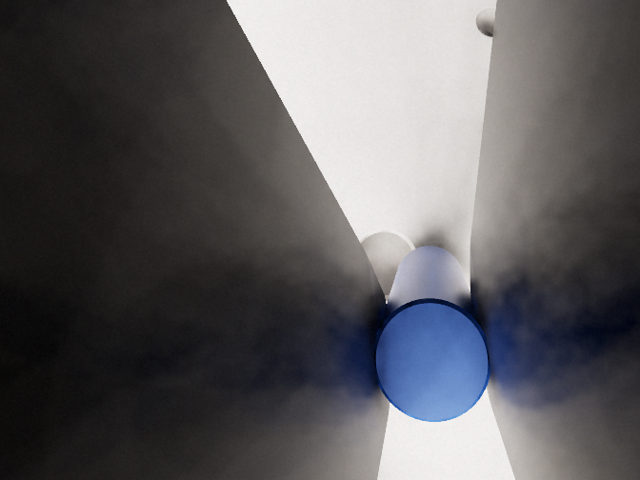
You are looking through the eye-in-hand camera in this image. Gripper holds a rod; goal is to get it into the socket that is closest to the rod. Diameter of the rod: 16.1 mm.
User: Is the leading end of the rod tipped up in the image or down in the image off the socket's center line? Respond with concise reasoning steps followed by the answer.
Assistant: Leading end at [429, 279]
30 mm back along its center line: [430, 317]
If it were straight, that would be at [448, 290]
The difference has a component of 27.3 px down in the image
At about 6.01 px/mm, that's 27.3 / 6.01 = 4.5 mm
Its rear end leans asin(4.5 / 30) = 9° that way, so its leading end points up in the image
Answer: up
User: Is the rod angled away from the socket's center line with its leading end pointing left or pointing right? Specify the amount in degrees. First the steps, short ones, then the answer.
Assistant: Leading end at [429, 279]
30 mm back along its center line: [430, 317]
If it were straight, that would be at [448, 290]
The difference has a component of 17.8 px left
At about 5.64 px/mm, that's 17.8 / 5.64 = 3.2 mm
Its rear end leans asin(3.2 / 30) = 6° that way, so its leading end points right
Answer: right, 6°
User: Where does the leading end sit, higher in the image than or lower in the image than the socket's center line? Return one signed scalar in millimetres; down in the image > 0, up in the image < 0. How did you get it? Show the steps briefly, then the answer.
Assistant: Leading end at [429, 279], socket at [384, 264]
Gap along the axis ≈ 3.6 mm
Pushed straight in, it lands at [428, 279]
Its miss has a component of 14.4 px down in the image
Scale that way ≈ 4.24 px/mm
Offset = 14.4 / 4.24 = 3.4 mm
Answer: 3.4
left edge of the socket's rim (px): [350, 264]
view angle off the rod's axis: 12°
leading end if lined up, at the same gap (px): [385, 265]
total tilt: 11°
